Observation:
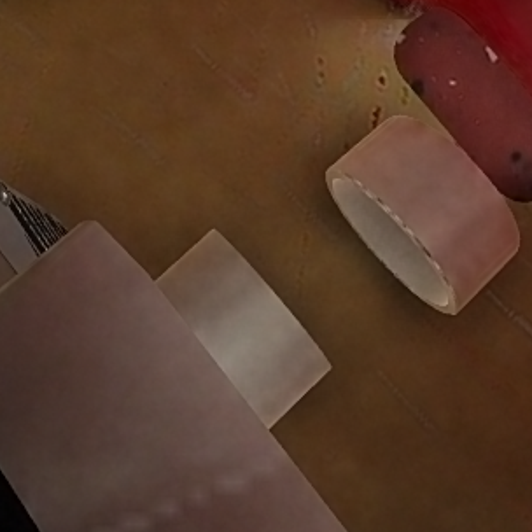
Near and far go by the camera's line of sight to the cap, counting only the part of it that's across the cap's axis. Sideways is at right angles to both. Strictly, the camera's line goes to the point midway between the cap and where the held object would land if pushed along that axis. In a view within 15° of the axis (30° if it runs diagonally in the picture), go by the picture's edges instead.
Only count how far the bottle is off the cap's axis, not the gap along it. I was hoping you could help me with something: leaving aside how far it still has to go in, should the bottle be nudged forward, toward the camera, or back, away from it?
back
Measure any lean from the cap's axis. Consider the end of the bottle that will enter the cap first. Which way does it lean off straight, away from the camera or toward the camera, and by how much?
Toward the camera, 2.9°
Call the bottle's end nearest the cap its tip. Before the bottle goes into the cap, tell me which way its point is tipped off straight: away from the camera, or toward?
Toward
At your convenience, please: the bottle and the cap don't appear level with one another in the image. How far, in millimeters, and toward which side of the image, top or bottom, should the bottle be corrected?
Toward the bottom, 5.8 mm
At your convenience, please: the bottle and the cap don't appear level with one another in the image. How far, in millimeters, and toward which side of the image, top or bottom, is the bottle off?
Toward the top, 5.8 mm
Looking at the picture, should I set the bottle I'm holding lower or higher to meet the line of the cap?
lower
